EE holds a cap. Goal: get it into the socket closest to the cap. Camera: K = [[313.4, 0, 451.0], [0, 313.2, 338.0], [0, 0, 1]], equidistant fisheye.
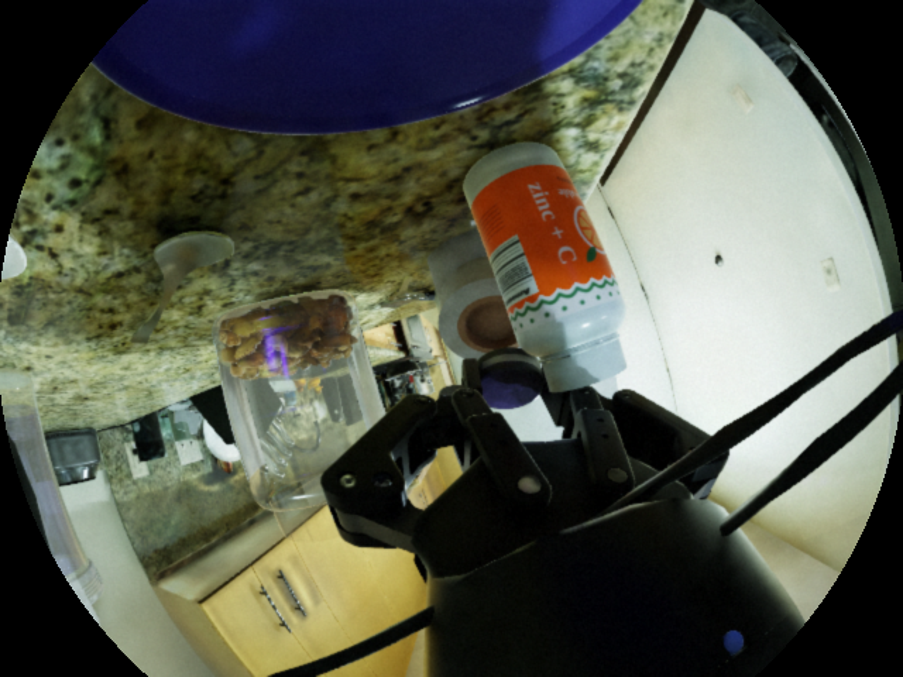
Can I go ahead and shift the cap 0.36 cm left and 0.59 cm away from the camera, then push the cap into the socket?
Not yet. That move goes the wrong way. Move the cap 0.36 cm left and 0.59 cm toward the camera. Then push it straight in.
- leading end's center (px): [506, 370]
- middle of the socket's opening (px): [495, 326]
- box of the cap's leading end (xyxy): [472, 346, 540, 390]
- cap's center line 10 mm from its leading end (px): [508, 384]
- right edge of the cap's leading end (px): [540, 366]
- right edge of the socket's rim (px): [527, 323]
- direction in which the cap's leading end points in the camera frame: [0.02, -0.70, 0.71]
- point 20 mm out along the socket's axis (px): [498, 349]
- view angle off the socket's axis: 42.2°
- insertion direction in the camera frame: [0.03, -0.70, 0.72]
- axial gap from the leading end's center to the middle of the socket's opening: 3.17 cm
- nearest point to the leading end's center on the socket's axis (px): [499, 364]
